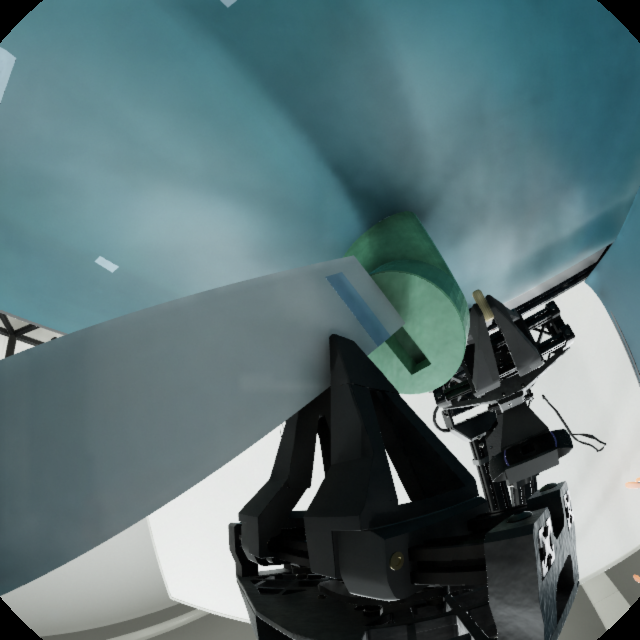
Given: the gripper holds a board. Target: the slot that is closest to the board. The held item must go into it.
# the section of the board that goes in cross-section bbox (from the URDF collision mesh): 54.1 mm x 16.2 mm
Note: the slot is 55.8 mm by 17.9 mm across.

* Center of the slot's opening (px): (396, 338)
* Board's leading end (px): (371, 295)
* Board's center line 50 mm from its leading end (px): (326, 317)
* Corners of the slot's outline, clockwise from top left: (361, 313), (380, 298), (431, 364), (411, 375)
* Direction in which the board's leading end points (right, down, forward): [0.59, -0.28, 0.76]
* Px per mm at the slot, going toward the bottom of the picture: 1.3
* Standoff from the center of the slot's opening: 3.4 mm
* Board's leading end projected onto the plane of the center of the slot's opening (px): (373, 294)

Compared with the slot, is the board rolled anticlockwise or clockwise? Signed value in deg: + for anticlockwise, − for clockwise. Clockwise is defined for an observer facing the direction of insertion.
0.9

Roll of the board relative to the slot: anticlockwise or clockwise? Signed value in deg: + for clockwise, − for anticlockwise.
-0.9

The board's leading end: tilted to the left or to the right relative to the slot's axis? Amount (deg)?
Right, 5.1 deg

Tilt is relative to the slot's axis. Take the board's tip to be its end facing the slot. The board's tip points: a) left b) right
b

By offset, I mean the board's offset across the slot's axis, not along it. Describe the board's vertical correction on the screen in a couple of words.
Move it down

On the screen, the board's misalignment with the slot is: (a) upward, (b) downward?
(a) upward

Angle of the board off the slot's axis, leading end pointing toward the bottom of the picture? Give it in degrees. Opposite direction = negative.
4.9

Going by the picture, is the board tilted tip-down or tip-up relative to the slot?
tip-down
